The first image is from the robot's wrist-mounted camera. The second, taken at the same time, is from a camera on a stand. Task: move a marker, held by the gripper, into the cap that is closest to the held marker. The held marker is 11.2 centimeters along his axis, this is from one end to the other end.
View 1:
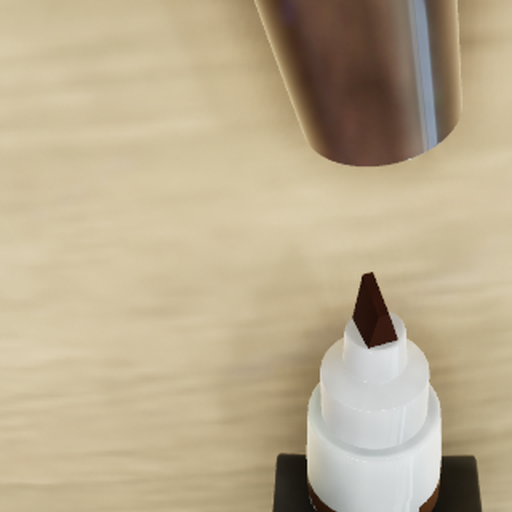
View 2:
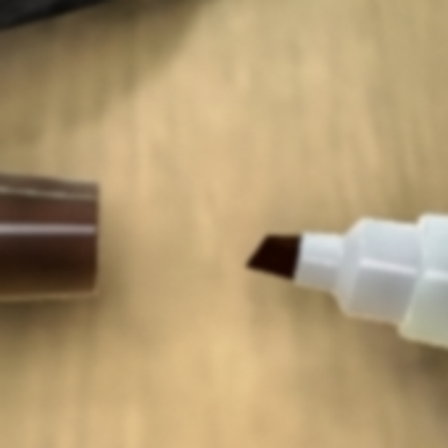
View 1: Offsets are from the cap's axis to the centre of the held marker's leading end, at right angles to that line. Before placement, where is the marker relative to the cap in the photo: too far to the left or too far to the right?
It's too far to the left.
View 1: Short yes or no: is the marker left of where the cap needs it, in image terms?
Yes
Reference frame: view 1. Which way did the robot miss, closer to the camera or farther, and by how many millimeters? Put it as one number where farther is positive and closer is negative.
-3 mm
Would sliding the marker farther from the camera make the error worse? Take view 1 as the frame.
No
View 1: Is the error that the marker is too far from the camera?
No
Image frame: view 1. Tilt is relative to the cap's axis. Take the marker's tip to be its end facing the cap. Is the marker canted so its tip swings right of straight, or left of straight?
Right
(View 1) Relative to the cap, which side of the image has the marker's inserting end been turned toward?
Right
